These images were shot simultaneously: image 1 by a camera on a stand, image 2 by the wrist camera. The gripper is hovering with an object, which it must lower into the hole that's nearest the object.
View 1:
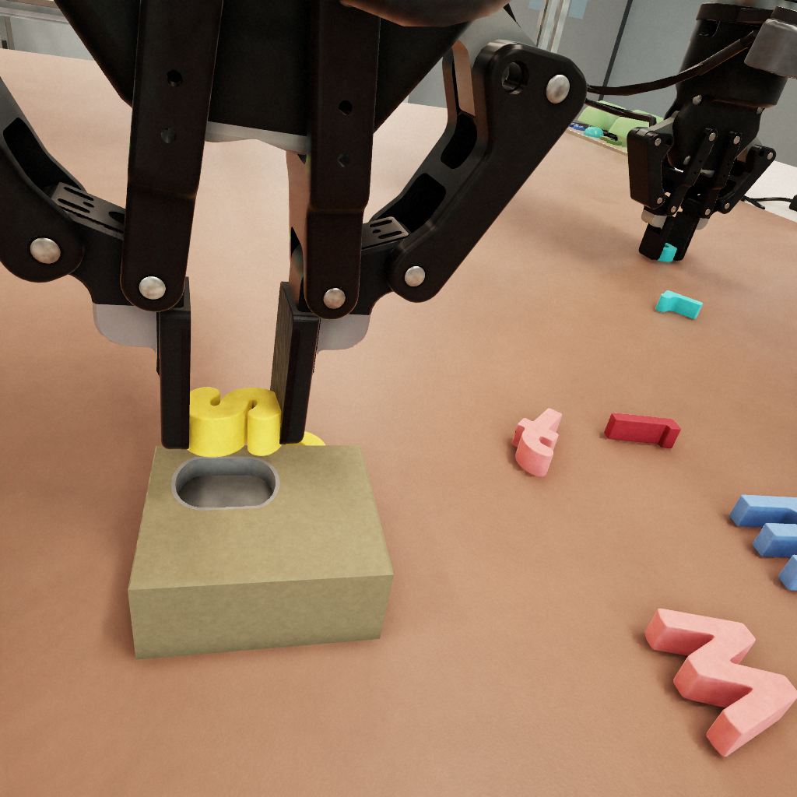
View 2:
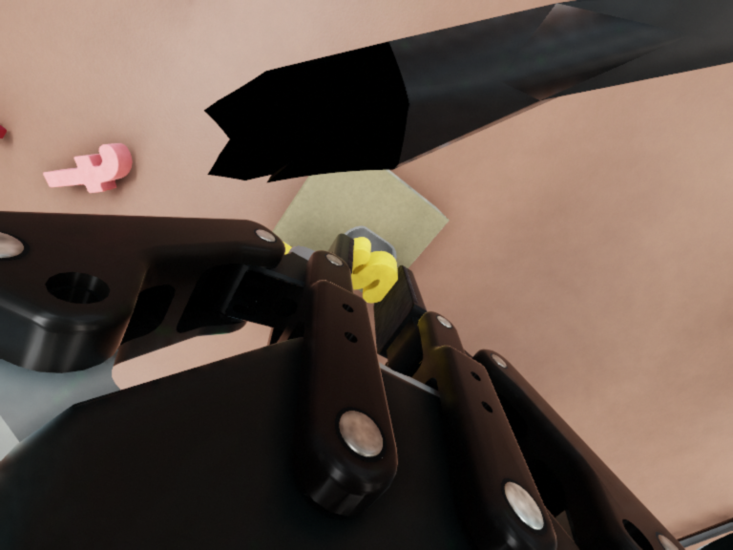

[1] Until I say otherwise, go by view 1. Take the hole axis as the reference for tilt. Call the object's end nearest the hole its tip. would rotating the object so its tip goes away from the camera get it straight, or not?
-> yes
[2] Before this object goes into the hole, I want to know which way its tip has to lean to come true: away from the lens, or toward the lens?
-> Away from the lens
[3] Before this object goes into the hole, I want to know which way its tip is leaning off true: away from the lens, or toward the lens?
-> Toward the lens
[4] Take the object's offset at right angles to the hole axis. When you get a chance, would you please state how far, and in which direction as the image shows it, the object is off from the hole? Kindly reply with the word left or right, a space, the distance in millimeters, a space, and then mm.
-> right 1.7 mm
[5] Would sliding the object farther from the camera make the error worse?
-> No
